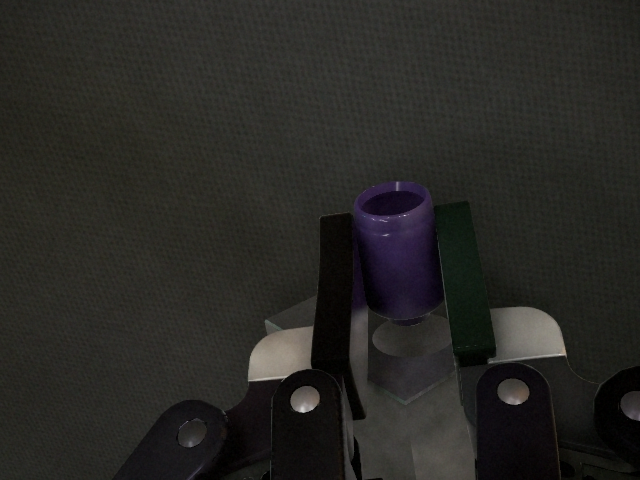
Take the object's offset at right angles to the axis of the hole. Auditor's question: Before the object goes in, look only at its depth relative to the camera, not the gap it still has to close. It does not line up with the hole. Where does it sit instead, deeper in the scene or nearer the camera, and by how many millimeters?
Deeper in the scene, 3 mm
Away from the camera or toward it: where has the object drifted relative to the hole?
Away from it
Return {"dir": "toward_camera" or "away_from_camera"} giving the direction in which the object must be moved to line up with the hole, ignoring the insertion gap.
{"dir": "toward_camera"}
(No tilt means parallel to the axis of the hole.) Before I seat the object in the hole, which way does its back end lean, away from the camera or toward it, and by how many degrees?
Toward the camera, by 9 degrees.
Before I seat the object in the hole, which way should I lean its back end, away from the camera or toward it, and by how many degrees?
Away from the camera, by 9 degrees.
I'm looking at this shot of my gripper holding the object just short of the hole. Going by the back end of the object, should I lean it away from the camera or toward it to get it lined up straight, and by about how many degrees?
Away from the camera, 9°
